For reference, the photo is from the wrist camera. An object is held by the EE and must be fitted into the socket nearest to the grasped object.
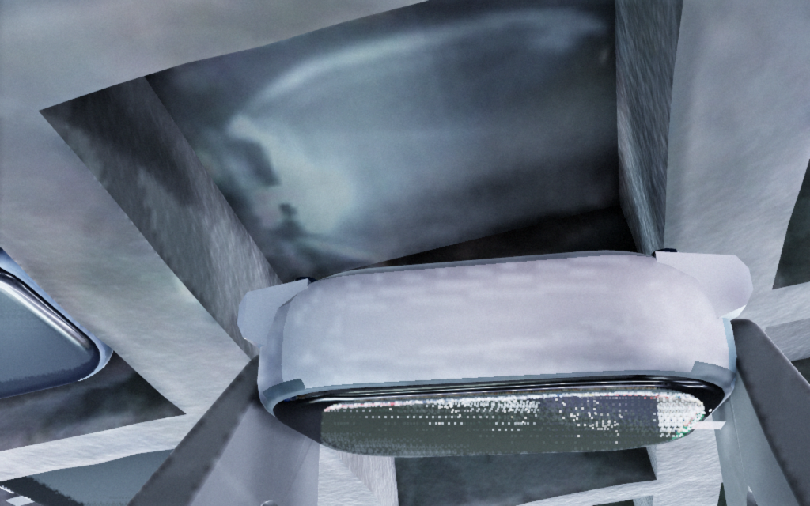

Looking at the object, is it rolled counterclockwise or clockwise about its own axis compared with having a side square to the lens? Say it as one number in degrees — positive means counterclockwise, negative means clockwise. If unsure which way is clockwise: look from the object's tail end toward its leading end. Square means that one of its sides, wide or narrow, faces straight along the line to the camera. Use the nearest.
4

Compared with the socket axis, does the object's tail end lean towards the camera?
no

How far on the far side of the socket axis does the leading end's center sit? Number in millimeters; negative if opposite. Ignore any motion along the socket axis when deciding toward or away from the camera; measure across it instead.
4.0

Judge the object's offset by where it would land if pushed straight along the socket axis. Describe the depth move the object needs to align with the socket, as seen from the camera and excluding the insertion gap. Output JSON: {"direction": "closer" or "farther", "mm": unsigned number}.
{"direction": "closer", "mm": 4.0}

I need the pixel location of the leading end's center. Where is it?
x=488, y=304

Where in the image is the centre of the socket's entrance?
x=417, y=234

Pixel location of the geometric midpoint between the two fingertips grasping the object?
x=492, y=369

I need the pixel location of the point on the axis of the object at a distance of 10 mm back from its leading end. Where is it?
x=492, y=392

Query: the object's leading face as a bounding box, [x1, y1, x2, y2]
[275, 228, 693, 352]

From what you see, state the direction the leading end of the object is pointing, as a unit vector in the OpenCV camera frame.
[0.00, -0.91, 0.41]

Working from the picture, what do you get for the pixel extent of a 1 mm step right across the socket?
8.6

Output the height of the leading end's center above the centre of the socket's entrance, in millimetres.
8.6 mm

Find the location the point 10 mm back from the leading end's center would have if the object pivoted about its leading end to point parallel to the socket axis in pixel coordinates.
x=503, y=383

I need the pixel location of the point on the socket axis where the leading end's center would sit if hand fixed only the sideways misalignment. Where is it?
x=425, y=293

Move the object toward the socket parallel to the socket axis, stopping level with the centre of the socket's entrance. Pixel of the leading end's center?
x=476, y=245

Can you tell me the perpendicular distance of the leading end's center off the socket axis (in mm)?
7.7 mm
